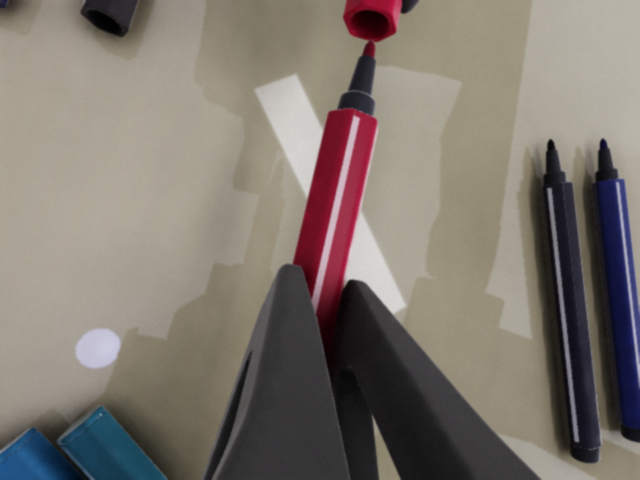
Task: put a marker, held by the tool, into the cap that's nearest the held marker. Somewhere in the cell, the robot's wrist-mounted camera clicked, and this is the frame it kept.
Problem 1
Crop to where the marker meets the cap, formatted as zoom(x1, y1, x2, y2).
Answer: zoom(290, 0, 510, 220)
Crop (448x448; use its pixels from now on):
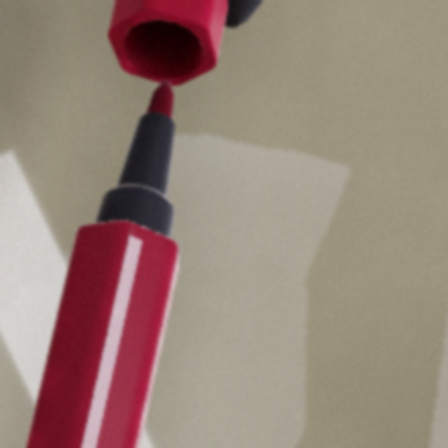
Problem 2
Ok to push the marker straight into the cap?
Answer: Yes. It's lined up and straight, so slide it straight in.
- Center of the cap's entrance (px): [162, 51]
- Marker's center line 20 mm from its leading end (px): [124, 269]
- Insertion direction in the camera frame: [0.20, -0.98, 0.09]
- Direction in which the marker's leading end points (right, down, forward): [0.22, -0.97, 0.10]
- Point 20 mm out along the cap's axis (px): [124, 236]
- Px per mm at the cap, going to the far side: 6.7
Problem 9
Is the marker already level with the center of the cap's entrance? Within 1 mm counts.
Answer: No
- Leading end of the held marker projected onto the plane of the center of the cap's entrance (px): [174, 44]
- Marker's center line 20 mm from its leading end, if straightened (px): [128, 271]
